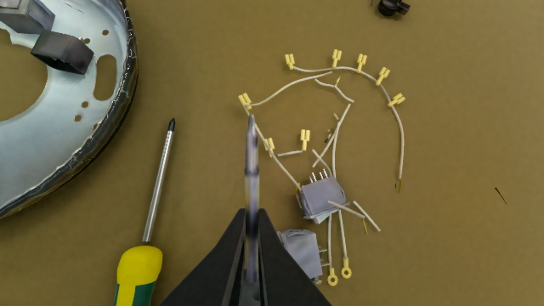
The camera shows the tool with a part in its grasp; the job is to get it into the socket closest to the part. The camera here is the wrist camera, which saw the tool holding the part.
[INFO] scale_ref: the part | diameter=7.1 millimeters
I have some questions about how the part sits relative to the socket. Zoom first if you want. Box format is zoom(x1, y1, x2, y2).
zoom(210, 206, 310, 306)
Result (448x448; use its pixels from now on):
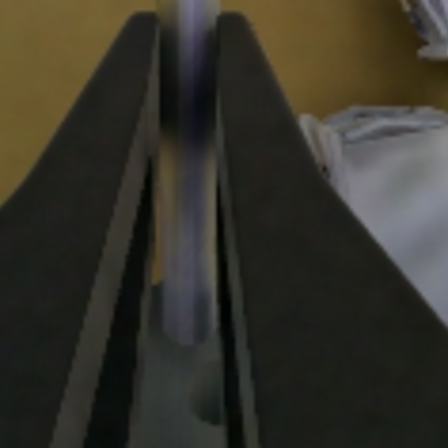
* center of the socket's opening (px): (220, 391)
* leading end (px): (190, 325)
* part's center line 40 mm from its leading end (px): (188, 67)
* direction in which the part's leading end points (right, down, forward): [-0.03, 0.94, 0.34]
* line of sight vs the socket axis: 36 degrees
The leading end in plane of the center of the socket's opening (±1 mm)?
yes
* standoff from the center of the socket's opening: 0.4 mm
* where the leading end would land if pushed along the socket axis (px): (190, 327)
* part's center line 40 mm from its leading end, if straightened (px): (194, 69)
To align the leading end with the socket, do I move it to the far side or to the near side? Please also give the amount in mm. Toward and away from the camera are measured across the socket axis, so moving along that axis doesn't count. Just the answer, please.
near side, 8.5 mm
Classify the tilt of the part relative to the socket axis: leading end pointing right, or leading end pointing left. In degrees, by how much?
right, 1 degree
